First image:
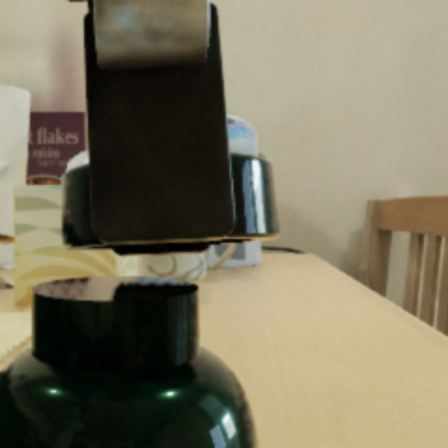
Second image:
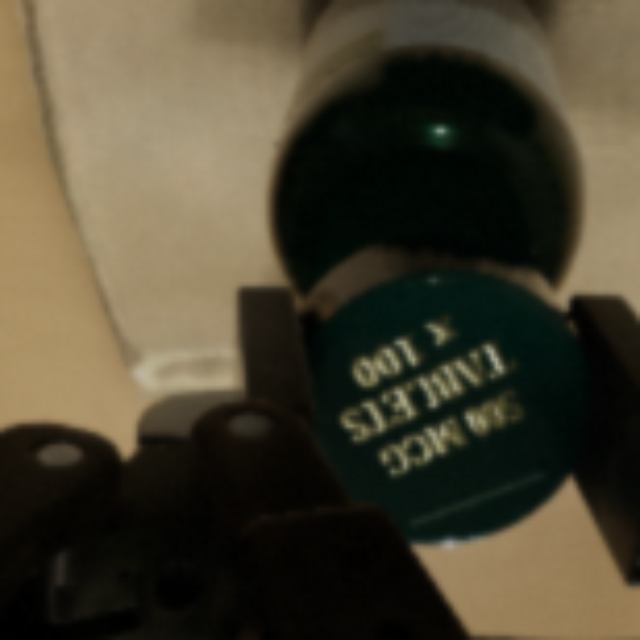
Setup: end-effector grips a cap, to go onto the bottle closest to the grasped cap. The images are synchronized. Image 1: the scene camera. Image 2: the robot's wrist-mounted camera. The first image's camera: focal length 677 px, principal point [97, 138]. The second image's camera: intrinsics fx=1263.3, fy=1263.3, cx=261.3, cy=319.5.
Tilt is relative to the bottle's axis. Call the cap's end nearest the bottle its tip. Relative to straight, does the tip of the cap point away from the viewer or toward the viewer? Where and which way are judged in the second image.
away

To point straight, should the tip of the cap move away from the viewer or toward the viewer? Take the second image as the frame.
toward

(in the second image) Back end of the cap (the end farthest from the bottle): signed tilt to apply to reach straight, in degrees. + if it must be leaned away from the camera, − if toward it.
2°

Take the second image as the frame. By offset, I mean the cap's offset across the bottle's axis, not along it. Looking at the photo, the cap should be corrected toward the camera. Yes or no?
Yes

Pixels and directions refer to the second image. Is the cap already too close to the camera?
No

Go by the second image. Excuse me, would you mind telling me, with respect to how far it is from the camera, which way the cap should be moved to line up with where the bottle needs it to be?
Nearer the camera

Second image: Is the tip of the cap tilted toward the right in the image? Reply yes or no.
no

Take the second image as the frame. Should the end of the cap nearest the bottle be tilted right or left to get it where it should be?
right
